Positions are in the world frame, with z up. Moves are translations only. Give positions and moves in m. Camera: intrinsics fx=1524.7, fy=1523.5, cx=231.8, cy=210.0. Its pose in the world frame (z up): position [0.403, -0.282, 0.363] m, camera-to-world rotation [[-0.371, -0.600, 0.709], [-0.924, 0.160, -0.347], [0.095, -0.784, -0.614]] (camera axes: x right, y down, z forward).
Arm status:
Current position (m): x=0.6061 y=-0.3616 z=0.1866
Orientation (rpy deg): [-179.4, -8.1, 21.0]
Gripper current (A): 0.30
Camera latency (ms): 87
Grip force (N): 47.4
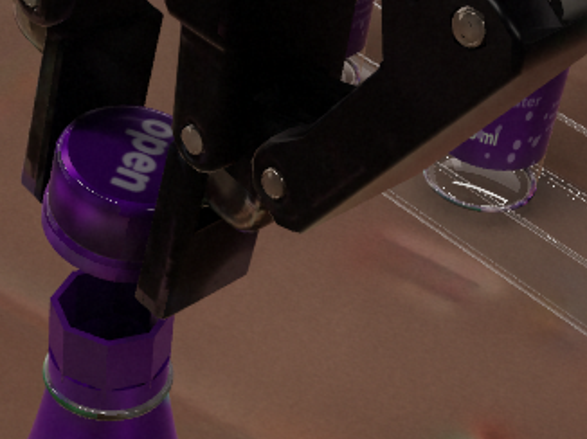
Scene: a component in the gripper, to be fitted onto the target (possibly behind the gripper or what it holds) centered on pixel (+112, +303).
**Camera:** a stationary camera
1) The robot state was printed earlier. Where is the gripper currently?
x=0.6061 y=-0.3616 z=0.1866

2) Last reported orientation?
[-179.4, -8.1, 21.0]

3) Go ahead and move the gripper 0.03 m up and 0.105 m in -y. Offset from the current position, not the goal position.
x=0.0000 y=-0.1050 z=0.0300
